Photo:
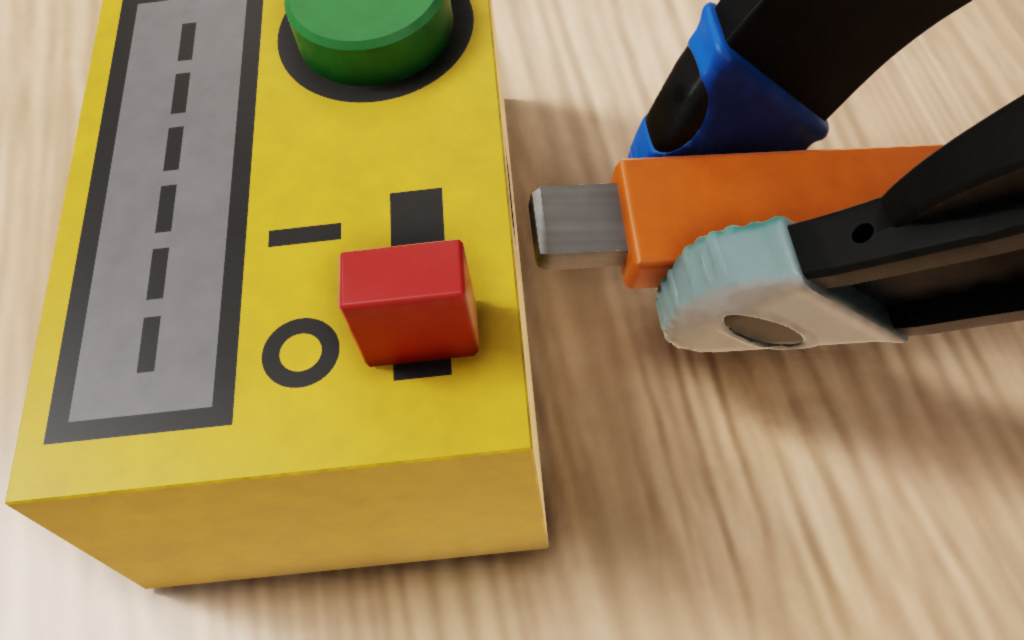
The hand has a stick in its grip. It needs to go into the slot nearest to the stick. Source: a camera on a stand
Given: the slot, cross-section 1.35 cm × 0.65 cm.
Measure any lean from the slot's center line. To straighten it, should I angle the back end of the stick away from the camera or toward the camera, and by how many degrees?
Toward the camera, 8.3 degrees
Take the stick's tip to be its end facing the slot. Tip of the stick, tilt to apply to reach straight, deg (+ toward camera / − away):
-8.3°
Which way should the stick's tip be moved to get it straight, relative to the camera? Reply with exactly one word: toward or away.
away
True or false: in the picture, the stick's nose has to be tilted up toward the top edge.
False
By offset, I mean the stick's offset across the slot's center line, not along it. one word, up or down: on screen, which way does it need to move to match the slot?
up
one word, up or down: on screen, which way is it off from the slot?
down
